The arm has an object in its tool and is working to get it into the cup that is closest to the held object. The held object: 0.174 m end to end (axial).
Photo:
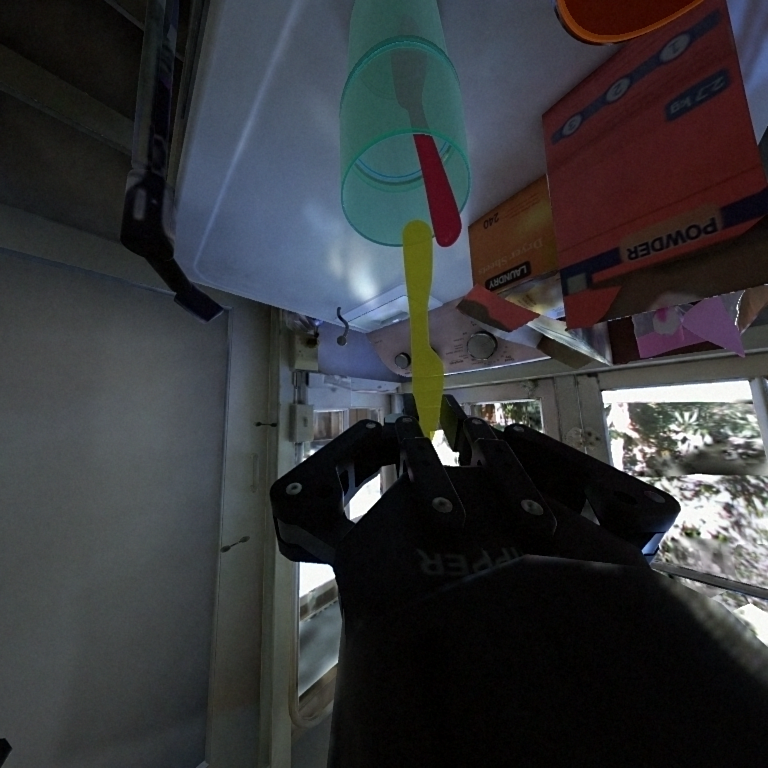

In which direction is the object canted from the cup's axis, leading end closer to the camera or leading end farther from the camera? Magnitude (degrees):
closer, 5°

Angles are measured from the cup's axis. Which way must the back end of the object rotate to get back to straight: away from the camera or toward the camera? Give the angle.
Toward the camera, 5°

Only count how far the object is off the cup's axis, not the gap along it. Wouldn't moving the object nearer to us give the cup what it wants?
Yes

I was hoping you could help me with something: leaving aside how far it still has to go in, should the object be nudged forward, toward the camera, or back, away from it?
forward

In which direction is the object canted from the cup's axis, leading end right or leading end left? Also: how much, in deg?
right, 1°

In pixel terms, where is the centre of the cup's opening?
(404, 203)

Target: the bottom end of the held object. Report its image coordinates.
(416, 220)

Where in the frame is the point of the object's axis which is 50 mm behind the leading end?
(419, 287)

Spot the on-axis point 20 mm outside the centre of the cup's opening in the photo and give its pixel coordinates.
(406, 230)

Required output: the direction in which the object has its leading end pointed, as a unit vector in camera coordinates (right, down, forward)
[-0.03, -1.00, 0.06]

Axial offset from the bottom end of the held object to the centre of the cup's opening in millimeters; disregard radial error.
0.3 mm

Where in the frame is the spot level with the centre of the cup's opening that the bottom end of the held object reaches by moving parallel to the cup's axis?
(416, 220)
